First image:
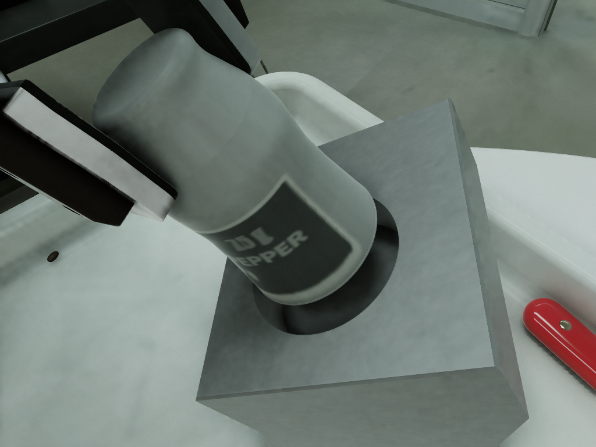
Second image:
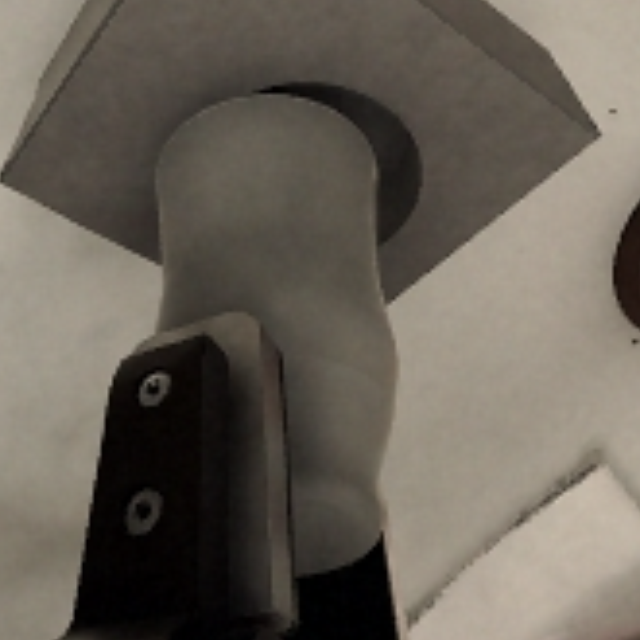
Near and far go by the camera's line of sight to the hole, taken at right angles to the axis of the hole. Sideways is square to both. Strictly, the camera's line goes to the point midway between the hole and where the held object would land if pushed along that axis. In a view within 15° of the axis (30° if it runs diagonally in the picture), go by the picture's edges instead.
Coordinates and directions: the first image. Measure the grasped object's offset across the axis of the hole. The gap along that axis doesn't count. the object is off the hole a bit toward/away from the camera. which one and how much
away, 7.4 mm
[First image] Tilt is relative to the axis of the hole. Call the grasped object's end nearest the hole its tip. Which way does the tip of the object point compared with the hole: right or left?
Right
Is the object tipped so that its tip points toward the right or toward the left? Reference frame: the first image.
Its tip points toward the right.
